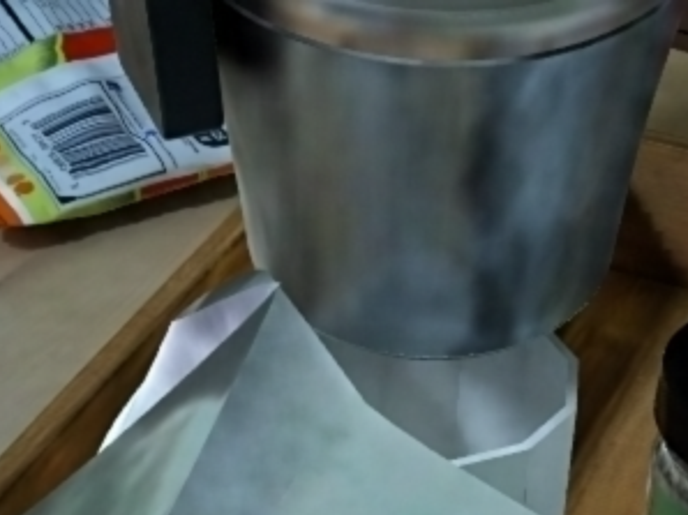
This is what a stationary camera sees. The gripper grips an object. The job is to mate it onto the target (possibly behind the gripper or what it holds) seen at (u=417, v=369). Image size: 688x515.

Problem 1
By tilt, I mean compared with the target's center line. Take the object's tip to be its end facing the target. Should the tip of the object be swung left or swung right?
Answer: It should be swung left.
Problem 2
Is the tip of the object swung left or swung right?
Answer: It's swung right.
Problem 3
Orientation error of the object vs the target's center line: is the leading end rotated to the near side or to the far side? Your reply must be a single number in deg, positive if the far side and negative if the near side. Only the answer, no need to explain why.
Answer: 11.3
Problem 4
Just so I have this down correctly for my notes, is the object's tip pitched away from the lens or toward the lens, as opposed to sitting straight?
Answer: Away
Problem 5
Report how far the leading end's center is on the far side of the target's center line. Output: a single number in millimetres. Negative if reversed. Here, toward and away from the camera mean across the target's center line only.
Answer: 15.1
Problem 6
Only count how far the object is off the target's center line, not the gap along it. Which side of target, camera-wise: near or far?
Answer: Far.
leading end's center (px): (431, 233)
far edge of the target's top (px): (423, 282)
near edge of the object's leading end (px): (423, 363)
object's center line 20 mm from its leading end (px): (434, 114)
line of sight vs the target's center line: 55.8 degrees
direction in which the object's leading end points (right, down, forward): [-0.04, 0.68, 0.73]
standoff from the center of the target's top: 11.6 mm
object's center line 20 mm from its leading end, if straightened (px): (440, 97)
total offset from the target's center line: 15.1 mm
